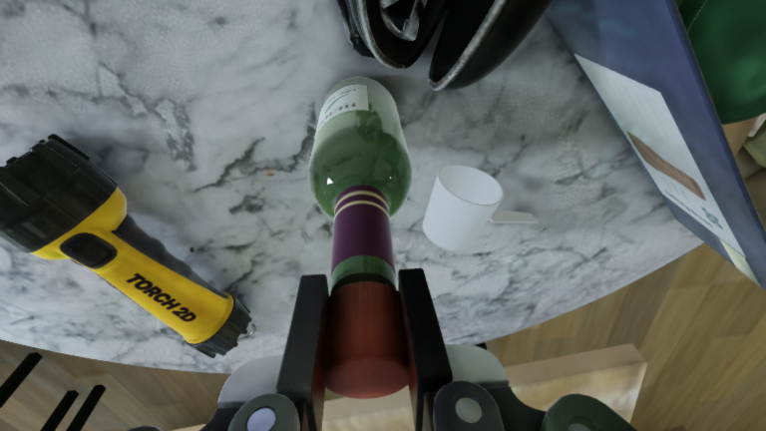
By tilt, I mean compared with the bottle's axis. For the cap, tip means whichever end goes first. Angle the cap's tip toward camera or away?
away

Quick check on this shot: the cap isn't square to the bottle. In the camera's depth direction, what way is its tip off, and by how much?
Toward the camera, 4°

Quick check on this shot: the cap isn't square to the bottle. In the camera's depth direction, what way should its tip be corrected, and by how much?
Away from the camera, 4°
